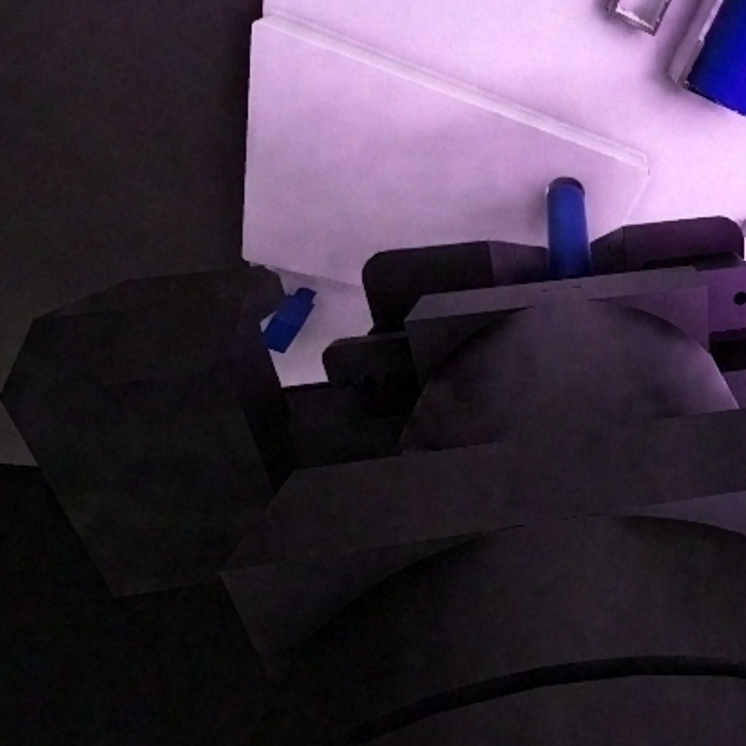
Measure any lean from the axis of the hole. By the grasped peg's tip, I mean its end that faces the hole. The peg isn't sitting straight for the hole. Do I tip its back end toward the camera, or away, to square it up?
Toward
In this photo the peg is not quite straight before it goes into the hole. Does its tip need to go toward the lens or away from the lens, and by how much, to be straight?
Away from the lens, 12.0°
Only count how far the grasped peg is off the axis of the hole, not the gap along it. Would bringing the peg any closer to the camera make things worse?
Yes
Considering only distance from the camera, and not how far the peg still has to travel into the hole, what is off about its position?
It is too close to the camera
